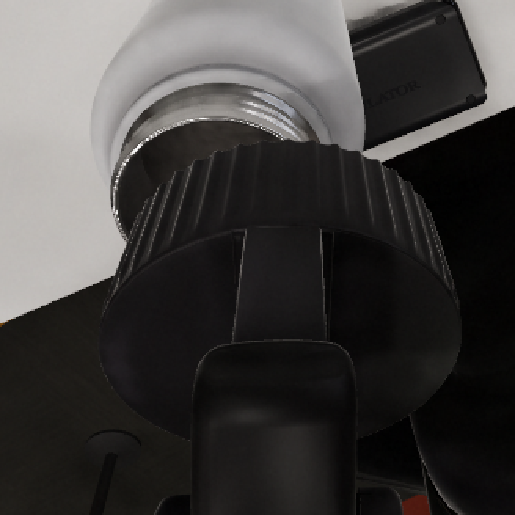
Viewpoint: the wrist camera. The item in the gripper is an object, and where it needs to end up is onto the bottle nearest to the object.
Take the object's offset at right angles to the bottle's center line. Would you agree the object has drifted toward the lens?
Yes
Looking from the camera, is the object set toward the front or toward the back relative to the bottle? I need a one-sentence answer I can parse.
It is set toward the front.
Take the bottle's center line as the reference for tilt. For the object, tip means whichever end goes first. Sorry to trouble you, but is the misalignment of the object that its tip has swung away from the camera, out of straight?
No
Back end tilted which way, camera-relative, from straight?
Away from the camera.
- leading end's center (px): (286, 257)
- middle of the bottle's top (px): (217, 206)
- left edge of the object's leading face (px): (129, 250)
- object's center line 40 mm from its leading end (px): (281, 461)
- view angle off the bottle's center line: 39 deg
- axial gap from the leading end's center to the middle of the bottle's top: 30.8 mm
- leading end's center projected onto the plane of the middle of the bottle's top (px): (287, 173)
